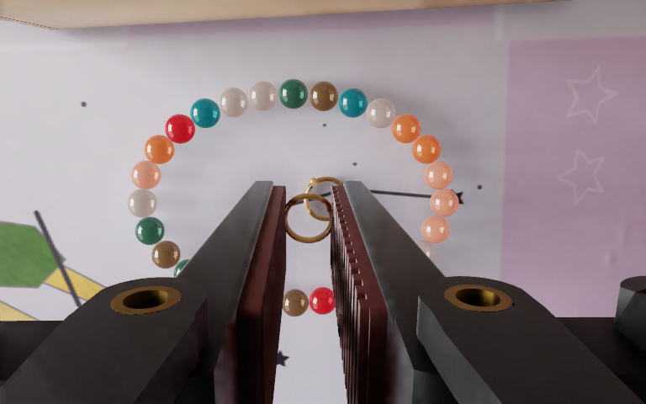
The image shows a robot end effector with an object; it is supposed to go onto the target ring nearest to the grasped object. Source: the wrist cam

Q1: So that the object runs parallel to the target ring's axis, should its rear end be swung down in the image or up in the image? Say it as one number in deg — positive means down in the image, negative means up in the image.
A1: -7.1
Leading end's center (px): (309, 216)
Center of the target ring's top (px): (325, 198)
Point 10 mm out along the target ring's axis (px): (326, 206)
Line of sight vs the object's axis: 20.9°
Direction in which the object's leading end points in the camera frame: [-0.03, -0.33, 0.94]
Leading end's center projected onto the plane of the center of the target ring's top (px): (309, 200)
